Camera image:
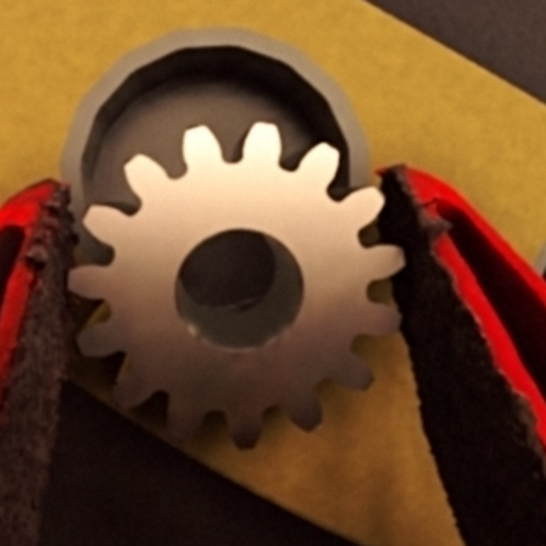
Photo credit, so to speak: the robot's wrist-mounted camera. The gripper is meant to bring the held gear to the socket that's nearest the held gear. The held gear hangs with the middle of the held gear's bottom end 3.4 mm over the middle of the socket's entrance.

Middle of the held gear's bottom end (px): (227, 267)
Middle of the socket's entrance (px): (216, 171)
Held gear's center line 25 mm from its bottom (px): (239, 290)
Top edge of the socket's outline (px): (213, 44)
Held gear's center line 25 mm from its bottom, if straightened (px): (238, 257)
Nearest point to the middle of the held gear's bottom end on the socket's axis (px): (217, 167)
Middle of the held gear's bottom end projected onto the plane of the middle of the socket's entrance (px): (226, 268)
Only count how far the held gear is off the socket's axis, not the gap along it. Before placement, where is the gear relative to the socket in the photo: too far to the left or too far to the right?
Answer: It's too far to the right.
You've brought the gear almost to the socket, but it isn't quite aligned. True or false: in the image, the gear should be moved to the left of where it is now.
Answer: True
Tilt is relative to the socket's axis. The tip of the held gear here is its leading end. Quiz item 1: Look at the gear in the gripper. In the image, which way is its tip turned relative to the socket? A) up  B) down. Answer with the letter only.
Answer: A
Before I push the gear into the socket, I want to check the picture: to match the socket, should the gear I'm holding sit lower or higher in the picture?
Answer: higher
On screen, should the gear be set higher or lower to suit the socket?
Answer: higher
